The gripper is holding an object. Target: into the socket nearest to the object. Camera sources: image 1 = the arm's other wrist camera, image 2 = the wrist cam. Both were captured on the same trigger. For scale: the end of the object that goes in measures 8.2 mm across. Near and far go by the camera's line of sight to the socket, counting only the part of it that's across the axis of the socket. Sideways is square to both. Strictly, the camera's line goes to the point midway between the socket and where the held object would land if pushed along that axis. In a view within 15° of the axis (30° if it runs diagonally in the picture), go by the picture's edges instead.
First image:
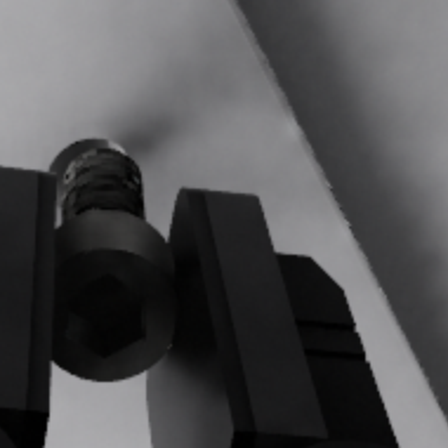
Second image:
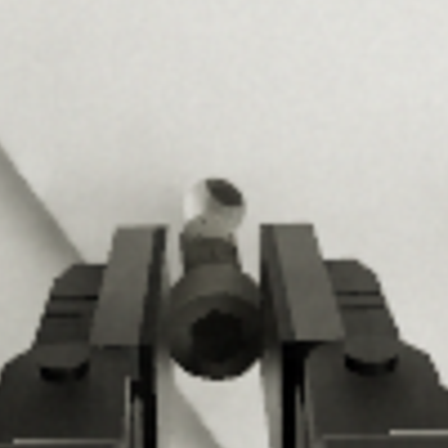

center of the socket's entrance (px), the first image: (89,176)
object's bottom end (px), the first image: (102,182)
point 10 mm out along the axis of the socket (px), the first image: (112,227)
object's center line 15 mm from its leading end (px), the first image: (104,247)
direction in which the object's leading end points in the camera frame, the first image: [-0.05, -0.22, 0.97]
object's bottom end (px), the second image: (208,238)
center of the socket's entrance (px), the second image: (214,207)
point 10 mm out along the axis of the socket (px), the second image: (198,229)
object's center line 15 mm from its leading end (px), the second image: (213,287)
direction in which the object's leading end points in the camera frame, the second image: [-0.05, -0.39, 0.92]
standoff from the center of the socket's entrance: 6 mm
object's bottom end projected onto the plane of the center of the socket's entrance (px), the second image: (217,225)
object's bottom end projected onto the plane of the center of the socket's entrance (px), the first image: (89,154)
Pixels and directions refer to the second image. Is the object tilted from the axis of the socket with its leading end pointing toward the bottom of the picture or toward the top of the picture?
up
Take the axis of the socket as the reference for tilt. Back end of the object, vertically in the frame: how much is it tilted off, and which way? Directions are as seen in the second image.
5.8°, down
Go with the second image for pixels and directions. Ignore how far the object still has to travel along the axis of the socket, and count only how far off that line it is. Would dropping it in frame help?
No
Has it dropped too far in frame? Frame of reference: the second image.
Yes
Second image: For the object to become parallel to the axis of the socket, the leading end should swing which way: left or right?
right
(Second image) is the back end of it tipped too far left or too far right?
right
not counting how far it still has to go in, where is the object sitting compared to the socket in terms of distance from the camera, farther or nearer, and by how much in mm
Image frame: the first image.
nearer, 3 mm
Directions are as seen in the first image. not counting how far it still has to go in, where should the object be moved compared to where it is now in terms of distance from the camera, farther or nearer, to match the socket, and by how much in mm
farther, 3 mm
